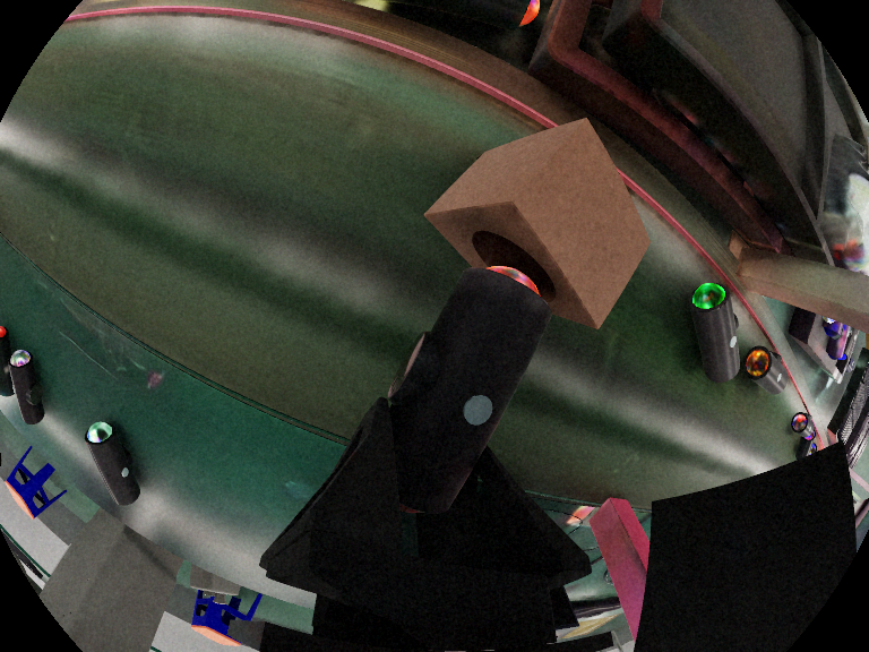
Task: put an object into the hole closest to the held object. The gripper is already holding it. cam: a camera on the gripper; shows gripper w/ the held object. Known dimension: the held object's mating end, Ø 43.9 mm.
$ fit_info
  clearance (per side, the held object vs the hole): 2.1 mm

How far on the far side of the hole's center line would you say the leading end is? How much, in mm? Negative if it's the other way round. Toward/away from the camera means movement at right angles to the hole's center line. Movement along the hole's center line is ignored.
-4
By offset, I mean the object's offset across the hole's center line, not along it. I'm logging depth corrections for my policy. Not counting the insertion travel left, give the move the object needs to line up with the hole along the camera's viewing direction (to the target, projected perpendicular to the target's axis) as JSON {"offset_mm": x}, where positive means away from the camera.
{"offset_mm": 4}
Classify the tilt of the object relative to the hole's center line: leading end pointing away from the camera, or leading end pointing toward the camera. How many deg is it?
Away, 1°
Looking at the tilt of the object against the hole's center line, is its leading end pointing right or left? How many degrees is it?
Left, 12°
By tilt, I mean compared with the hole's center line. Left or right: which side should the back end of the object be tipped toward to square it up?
Left
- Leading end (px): [517, 273]
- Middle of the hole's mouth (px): [512, 268]
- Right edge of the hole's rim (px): [552, 301]
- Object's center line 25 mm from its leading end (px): [493, 322]
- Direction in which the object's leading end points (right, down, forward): [0.47, -0.88, 0.10]
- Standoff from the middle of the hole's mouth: 2 mm
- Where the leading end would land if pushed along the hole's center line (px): [519, 270]
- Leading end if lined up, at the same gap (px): [509, 271]
